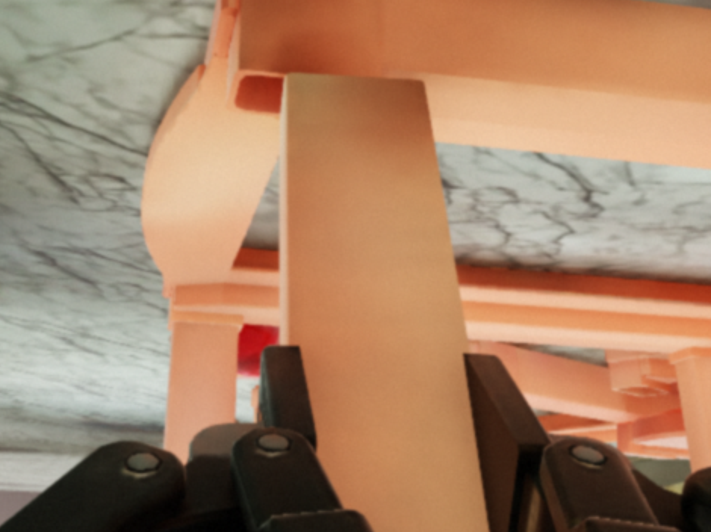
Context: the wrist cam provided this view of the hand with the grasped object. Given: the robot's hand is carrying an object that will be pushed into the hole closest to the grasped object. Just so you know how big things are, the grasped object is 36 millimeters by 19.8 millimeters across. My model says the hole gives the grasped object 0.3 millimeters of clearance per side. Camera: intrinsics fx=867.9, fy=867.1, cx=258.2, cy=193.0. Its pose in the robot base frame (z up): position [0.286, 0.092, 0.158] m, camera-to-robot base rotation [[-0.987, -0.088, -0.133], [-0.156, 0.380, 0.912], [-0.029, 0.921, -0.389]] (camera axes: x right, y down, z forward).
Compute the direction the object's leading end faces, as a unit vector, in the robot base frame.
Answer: [-0.04, 0.32, -0.95]

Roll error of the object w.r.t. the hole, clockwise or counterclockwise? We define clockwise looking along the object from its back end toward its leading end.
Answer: Counterclockwise

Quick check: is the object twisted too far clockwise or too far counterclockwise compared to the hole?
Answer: counterclockwise

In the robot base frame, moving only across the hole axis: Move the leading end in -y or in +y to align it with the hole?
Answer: +y

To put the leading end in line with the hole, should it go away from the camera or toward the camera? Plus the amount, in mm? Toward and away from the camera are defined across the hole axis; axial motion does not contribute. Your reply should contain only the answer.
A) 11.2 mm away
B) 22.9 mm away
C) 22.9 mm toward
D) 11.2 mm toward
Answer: A

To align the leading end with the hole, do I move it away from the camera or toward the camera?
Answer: Away

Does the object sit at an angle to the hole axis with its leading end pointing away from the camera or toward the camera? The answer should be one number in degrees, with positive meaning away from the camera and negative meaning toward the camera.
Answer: +19

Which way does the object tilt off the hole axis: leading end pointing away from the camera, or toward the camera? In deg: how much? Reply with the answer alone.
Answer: Away, 19°

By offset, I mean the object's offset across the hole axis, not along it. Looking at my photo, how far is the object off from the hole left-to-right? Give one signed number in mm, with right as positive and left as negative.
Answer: +13.0 mm

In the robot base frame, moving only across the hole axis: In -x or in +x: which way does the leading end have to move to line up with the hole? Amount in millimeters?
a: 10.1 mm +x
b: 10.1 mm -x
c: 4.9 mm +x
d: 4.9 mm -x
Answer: a

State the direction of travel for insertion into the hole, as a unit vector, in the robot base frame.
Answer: [0.00, 0.00, -1.00]
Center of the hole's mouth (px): x=302, y=98
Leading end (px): x=350, y=105
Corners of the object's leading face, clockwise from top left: x=284, y=72, x=426, y=80, x=411, y=136, x=278, y=128
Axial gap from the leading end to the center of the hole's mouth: 8.4 mm
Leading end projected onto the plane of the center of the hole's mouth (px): x=350, y=77
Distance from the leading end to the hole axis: 17.2 mm
